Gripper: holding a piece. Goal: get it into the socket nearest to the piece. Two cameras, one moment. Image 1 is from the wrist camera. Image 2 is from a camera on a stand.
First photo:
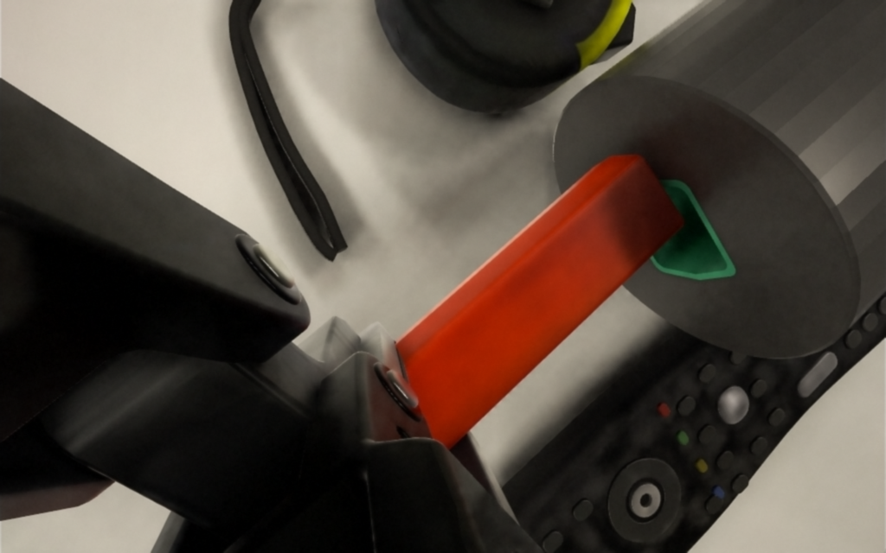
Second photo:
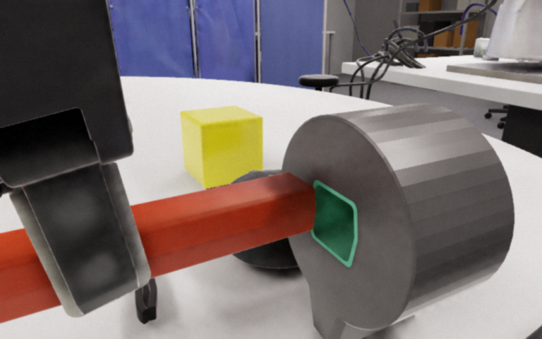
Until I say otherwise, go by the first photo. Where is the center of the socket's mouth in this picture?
(669, 231)

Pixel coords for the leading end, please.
(636, 194)

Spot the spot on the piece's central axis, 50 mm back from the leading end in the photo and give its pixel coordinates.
(461, 354)

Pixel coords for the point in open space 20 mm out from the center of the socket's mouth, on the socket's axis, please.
(606, 285)

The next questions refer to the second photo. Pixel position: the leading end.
(300, 200)

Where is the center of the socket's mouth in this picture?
(331, 222)

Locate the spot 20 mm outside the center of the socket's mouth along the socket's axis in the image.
(281, 235)

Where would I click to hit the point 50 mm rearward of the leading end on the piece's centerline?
(163, 235)

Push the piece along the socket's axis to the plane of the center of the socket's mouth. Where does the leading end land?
(311, 197)

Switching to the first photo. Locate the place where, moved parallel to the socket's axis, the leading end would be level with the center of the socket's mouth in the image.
(653, 181)

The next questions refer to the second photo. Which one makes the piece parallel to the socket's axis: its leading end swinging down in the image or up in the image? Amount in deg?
down, 1.1 degrees

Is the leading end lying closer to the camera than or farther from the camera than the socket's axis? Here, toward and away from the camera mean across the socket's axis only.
farther

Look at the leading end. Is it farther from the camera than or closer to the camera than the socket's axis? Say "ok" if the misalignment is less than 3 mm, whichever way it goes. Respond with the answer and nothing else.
farther

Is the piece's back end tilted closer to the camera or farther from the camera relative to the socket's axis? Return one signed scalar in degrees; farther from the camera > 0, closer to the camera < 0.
-2.4

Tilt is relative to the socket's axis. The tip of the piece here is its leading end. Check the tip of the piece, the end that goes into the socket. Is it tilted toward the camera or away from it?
Away from it

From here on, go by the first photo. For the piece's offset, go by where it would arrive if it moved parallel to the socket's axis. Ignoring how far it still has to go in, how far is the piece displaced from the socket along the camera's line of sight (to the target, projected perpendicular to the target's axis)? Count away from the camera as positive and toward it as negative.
-8.3 mm
